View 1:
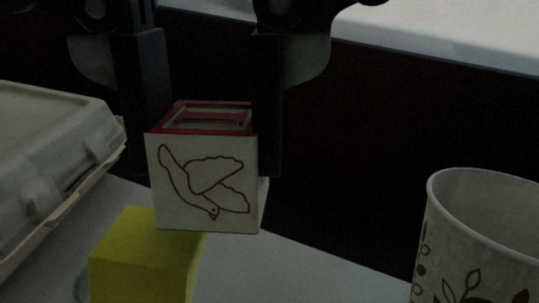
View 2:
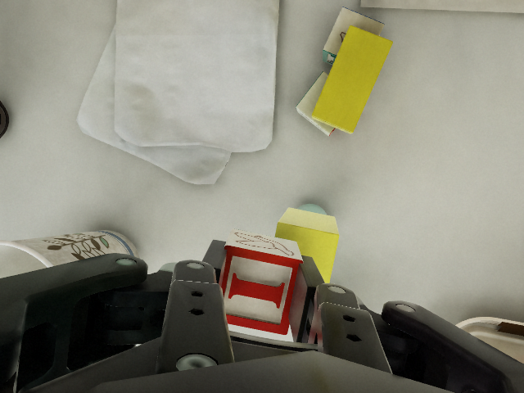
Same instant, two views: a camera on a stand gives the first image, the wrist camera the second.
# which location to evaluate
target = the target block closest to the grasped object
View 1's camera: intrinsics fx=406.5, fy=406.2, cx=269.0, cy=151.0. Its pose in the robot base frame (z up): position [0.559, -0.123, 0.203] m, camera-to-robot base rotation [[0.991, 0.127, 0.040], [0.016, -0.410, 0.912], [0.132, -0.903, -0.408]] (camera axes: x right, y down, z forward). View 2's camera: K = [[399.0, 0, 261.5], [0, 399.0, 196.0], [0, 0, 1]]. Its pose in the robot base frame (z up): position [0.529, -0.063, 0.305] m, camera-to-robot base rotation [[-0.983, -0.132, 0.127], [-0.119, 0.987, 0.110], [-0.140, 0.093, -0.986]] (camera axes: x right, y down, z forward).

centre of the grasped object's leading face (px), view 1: x=217, y=205
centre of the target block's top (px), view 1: x=153, y=234
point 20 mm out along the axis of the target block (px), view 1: x=154, y=179
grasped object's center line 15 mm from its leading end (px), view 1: x=215, y=162
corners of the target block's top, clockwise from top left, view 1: x=126, y=203, x=209, y=216, x=187, y=273, x=85, y=256
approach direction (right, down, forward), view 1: [-0.13, 0.90, 0.41]
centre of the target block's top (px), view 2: x=302, y=258
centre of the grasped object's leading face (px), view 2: x=257, y=266
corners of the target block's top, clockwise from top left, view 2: x=277, y=221, x=340, y=234, x=327, y=295, x=265, y=281
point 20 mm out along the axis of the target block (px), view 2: x=300, y=270
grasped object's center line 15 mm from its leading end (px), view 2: x=257, y=277
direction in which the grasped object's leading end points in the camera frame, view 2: [0.01, -0.13, 0.99]
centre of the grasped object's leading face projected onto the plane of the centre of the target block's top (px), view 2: x=261, y=260
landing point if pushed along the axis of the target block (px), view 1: x=215, y=234
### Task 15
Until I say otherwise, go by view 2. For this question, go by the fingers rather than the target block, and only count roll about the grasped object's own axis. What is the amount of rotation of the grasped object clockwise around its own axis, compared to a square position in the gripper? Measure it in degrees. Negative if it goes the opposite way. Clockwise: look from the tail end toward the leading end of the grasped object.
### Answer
1
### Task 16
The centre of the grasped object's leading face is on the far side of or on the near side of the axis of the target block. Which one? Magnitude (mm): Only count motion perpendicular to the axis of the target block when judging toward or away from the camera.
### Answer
far side, 7.9 mm
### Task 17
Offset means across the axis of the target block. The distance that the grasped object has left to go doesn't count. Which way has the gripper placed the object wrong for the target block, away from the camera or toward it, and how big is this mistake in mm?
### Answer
Away from the camera, 7.9 mm.
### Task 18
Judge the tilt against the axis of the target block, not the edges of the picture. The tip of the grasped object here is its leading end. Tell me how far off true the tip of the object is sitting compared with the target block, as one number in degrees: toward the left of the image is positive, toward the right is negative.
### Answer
8°
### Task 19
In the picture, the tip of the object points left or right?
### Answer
left
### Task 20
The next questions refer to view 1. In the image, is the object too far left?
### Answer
No
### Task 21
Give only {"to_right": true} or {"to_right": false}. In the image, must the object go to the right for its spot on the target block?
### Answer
{"to_right": false}
